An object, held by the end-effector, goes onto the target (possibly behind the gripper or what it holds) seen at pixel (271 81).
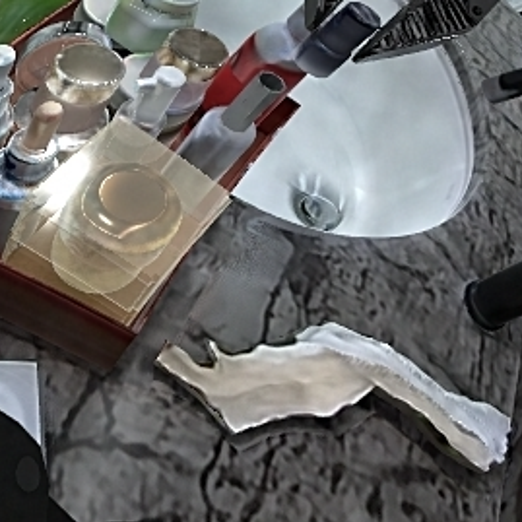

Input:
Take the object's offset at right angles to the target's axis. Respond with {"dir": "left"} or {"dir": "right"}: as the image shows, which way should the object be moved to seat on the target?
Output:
{"dir": "left"}
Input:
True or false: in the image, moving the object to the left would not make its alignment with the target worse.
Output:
True
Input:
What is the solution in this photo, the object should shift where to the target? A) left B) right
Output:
A
